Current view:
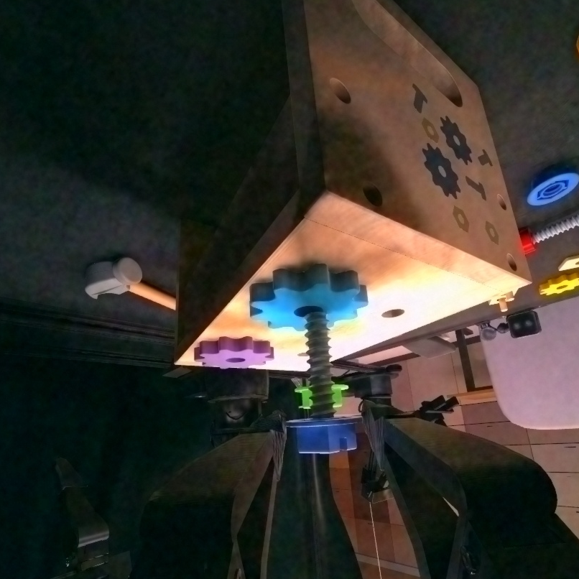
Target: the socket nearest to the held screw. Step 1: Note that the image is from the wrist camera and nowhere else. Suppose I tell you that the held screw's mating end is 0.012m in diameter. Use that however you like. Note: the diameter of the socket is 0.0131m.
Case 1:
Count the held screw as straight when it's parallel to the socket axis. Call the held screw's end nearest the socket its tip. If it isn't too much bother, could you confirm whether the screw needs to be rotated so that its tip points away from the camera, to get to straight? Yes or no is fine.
Yes
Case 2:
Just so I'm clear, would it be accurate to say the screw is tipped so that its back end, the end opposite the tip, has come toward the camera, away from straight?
No
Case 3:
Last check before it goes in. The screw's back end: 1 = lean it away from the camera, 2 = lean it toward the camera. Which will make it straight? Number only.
2
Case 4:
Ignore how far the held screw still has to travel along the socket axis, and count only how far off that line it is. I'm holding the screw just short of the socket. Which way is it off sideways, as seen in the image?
Right.
